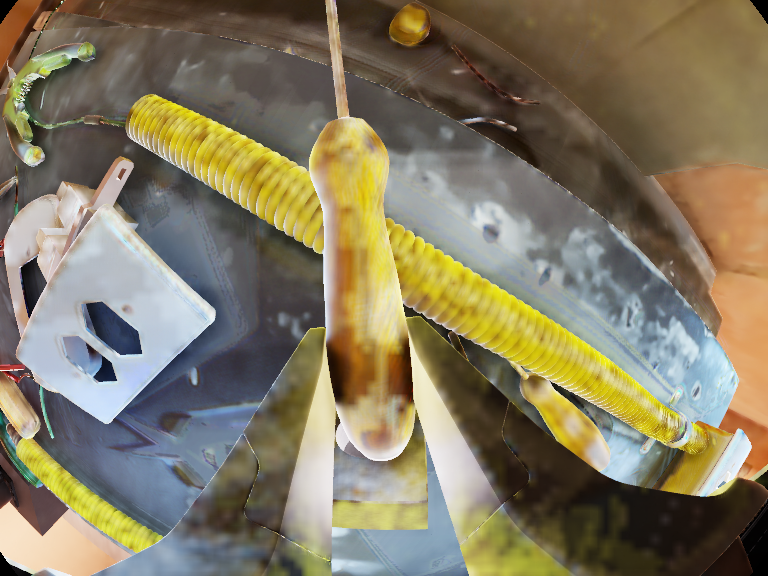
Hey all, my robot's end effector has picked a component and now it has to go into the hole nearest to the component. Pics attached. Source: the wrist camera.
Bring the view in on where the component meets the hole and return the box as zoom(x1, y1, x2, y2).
zoom(220, 256, 540, 576)
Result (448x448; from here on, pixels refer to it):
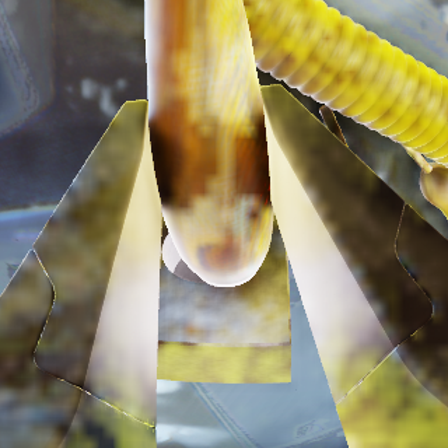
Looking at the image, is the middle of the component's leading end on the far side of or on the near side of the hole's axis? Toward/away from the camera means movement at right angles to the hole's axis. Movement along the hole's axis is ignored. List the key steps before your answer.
Leading end at [230, 268], hole at [210, 245]
Gap along the axis ≈ 1.8 mm
Pushed straight in, it lands at [231, 273]
Its miss has a component of 30.7 px to the near side
Scale that way ≈ 3.46 px/mm
Offset = 30.7 / 3.46 = 8.9 mm
Answer: near side
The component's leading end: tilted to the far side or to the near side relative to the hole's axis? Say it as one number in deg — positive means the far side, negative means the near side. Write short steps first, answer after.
If it were straight, the component would be seen about 35° from end-on
It's seen about 40° from end-on
Its back end leans 40 - 35 = 5° to the far side, so its leading end points to the near side
Answer: -5
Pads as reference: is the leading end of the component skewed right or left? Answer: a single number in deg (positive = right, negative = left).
2
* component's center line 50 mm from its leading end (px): [196, 56]
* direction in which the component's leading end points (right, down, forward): [0.11, 0.92, 0.37]
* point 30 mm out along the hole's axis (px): [191, 148]
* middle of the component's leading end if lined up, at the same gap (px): [209, 241]
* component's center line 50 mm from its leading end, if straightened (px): [197, 68]
